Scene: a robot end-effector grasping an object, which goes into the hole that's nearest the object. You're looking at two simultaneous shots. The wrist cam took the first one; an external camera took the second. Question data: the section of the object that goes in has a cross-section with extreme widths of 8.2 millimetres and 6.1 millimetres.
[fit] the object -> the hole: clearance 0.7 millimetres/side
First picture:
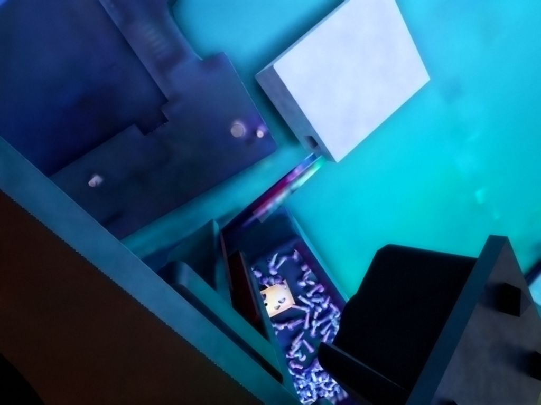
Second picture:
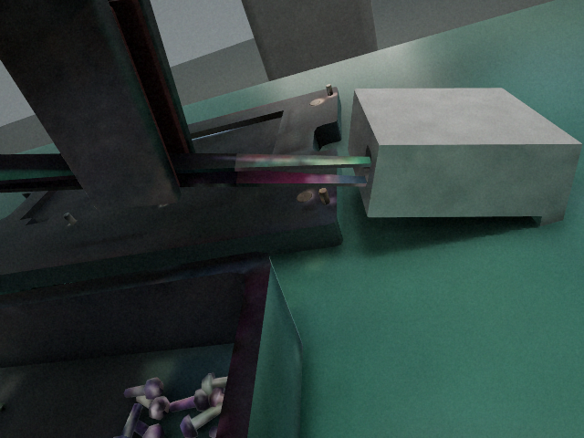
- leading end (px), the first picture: (319, 156)
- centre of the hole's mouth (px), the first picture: (312, 142)
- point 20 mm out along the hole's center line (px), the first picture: (276, 174)
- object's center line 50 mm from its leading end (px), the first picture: (231, 236)
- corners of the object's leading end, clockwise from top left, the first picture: (312, 152), (322, 155), (326, 161), (316, 157)
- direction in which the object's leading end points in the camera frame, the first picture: [0.73, -0.67, 0.11]
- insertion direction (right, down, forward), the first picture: [0.74, -0.66, 0.09]
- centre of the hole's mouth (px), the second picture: (367, 163)
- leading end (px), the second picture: (368, 171)
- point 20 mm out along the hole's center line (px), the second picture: (300, 163)
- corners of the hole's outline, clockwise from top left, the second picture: (367, 142), (371, 154), (367, 183), (363, 170)
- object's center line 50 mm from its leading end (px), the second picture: (191, 170)
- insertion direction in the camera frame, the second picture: [1.00, -0.01, 0.01]
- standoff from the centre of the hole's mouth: 1 mm
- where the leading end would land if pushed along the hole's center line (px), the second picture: (371, 171)
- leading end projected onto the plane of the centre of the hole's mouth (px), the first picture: (321, 155)
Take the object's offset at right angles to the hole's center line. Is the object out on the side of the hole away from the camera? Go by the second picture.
No
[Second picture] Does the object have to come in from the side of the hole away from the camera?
No
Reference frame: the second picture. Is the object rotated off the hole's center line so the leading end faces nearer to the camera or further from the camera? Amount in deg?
further, 1 degree
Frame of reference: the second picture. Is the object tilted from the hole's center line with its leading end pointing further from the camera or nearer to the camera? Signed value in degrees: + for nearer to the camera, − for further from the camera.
-1
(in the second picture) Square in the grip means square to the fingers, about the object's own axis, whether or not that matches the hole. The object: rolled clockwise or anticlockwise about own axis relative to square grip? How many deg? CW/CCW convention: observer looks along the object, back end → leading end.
clockwise, 6 degrees
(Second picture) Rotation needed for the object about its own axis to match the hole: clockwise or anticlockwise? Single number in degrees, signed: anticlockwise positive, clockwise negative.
6
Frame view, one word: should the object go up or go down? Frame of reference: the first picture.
up
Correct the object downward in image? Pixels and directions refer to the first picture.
No
